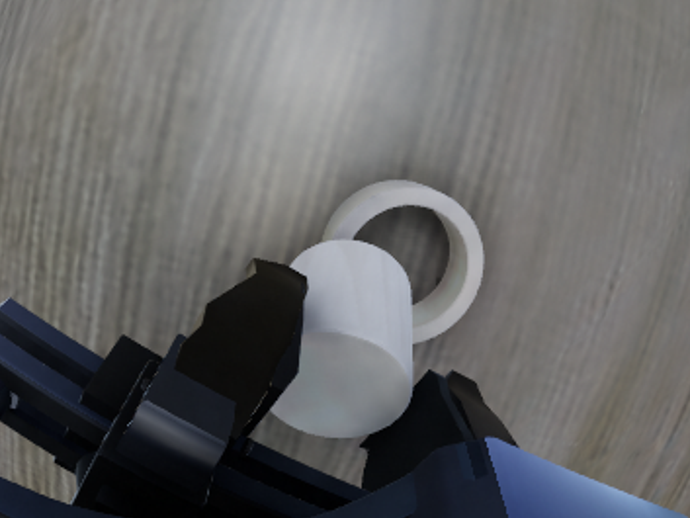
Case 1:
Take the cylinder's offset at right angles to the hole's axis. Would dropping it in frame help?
No
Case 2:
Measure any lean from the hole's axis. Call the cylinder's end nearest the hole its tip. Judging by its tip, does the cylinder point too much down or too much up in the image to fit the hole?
up
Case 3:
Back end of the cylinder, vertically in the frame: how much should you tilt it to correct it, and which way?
17°, up
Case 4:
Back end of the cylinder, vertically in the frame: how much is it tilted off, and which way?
17°, down
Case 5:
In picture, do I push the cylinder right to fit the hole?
Yes
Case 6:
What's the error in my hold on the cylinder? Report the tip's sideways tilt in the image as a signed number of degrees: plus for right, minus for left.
12°
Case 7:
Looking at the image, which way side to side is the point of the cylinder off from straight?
Right
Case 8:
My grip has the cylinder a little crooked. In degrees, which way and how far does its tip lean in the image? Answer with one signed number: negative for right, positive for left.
-12°
